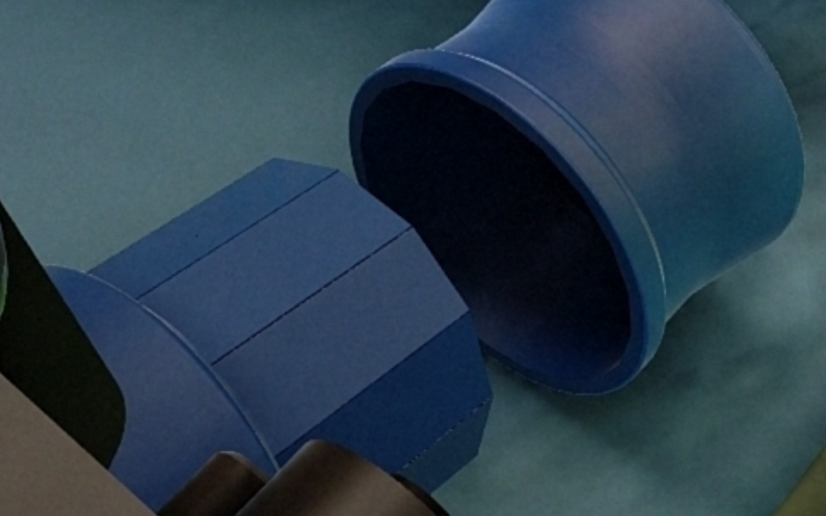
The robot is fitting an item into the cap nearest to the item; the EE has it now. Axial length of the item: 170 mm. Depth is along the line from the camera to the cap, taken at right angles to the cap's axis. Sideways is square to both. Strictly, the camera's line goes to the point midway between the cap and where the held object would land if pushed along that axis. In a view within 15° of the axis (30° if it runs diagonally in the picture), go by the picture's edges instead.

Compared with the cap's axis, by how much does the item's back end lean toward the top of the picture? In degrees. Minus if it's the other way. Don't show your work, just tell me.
+4

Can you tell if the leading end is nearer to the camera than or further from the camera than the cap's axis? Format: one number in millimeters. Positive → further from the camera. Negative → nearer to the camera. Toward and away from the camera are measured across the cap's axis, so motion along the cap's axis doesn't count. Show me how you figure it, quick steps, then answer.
Leading end at x=354, y=320, cap at x=491, y=236
Gap along the axis ≈ 20.0 mm
Pushed straight in, it lands at x=472, y=222
Its miss has a component of 5.1 px further from the camera
Scale that way ≈ 4.08 px/mm
Offset = 5.1 / 4.08 = 1.2 mm
Final answer: +1.2

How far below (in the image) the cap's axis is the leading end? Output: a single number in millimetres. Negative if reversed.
-2.8

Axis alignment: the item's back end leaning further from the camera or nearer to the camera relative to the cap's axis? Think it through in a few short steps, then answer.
If it were straight, the item would be seen about 65° from end-on
It's seen about 58° from end-on
Its back end leans 65 - 58 = 7° nearer to the camera, so its leading end points further from the camera
Final answer: nearer

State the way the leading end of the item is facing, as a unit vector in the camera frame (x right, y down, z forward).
[0.61, -0.45, 0.65]

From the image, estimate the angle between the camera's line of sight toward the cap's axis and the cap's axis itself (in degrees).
61

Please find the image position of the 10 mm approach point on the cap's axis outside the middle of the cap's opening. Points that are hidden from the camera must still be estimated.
x=433, y=285

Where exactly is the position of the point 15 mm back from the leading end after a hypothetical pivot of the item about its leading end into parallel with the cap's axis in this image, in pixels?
x=257, y=400
